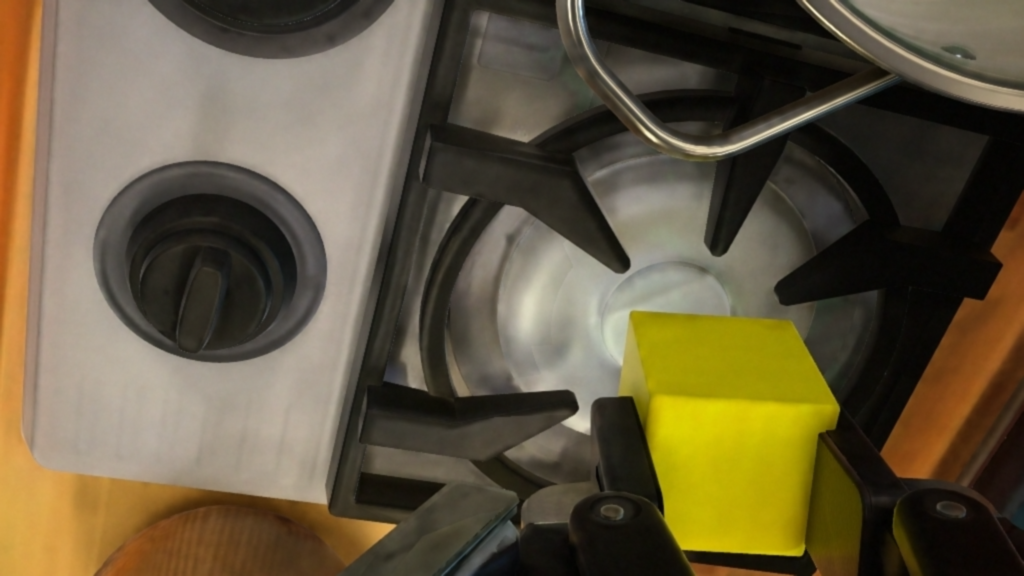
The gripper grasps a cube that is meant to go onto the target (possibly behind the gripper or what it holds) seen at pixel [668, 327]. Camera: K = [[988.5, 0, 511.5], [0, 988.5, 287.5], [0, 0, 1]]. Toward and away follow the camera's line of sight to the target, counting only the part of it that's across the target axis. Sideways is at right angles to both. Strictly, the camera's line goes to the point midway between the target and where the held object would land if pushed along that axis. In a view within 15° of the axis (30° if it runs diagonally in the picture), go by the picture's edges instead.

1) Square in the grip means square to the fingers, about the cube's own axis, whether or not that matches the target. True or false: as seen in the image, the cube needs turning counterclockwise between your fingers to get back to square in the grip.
True
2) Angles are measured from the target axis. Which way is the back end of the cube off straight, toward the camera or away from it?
Toward the camera, by 6°.
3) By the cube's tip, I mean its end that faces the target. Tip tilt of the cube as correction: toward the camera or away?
As correction, the tip should be tilted 6° toward the camera.
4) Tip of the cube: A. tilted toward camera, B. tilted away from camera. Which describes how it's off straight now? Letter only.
B
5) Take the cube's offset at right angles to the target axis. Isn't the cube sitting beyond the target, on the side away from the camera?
No
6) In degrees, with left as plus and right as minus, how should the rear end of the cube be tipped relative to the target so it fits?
-4°
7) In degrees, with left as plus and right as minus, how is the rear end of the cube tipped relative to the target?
+4°
